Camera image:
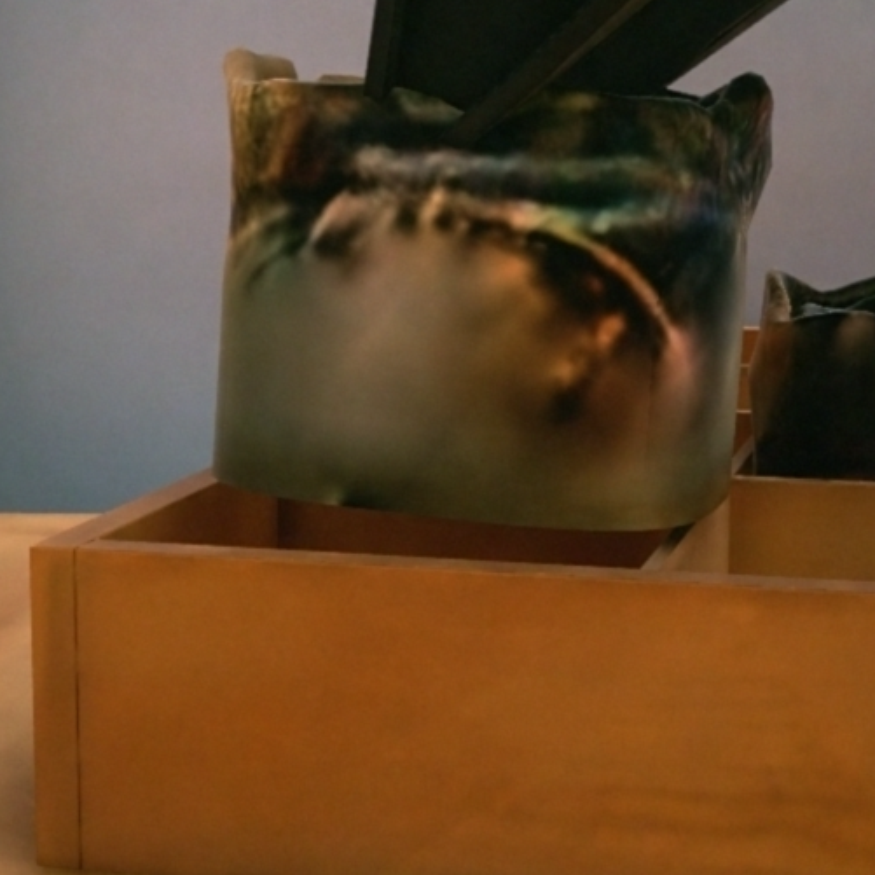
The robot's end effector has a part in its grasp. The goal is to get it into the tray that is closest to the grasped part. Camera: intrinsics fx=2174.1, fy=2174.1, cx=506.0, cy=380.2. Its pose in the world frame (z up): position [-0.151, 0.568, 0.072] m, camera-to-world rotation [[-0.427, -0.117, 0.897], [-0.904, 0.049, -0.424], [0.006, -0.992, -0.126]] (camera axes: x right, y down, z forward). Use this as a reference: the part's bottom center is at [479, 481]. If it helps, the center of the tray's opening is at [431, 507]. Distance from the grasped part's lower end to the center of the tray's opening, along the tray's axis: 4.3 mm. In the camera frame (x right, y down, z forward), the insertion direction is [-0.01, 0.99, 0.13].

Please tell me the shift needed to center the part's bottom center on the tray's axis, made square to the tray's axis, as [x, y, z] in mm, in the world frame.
[3.6, 6.9, 0.0]
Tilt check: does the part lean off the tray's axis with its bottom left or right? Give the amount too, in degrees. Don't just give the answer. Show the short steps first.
Bottom at [479, 481]
50 mm back along its center line: [500, 170]
If it were straight, that would be at [480, 169]
The difference has a component of 19.2 px right
At about 6.33 px/mm, that's 19.2 / 6.33 = 3.0 mm
Its top leans asin(3.0 / 50) = 3° that way, so its bottom points left
Answer: 3° left
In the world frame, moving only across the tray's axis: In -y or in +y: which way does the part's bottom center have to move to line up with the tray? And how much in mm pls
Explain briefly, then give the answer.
Move right ≈ -7.8 mm, along [-0.41, -0.91, 0.00]
Move away from the camera ≈ 0.4 mm, along [0.91, -0.41, 0.00]
y: -7.8 × -0.91 + 0.4 × -0.41 = 6.9 mm
Answer: 6.9 mm +y
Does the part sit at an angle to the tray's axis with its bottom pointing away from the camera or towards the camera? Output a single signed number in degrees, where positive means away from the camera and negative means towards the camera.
-1
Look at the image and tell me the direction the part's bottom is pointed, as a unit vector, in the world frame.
[0.01, 0.06, -1.00]
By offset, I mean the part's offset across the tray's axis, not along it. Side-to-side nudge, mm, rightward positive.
-7.8 mm
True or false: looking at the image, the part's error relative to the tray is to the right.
True
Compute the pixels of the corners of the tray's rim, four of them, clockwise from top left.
[91, 543], [275, 457], [716, 476], [636, 573]
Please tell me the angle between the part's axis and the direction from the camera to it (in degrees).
81
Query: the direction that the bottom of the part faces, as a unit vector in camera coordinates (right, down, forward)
[-0.07, 0.99, 0.11]
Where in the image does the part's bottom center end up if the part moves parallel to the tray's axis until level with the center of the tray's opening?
[479, 507]
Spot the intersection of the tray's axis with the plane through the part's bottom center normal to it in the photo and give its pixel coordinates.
[431, 481]
